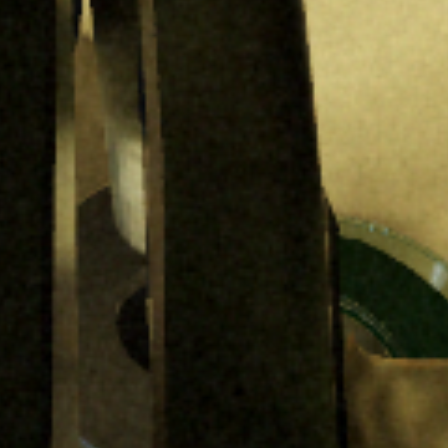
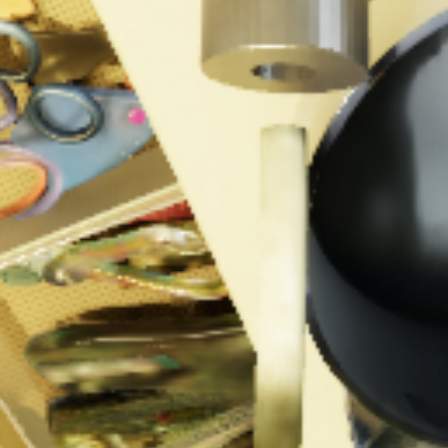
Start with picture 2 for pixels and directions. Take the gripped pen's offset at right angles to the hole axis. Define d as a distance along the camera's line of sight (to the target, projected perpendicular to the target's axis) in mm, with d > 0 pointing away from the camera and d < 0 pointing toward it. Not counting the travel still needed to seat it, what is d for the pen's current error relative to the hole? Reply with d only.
8.5
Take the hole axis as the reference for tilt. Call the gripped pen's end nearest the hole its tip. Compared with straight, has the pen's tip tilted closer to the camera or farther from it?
Closer to the camera.
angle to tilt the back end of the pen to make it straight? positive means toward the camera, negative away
+2.3°
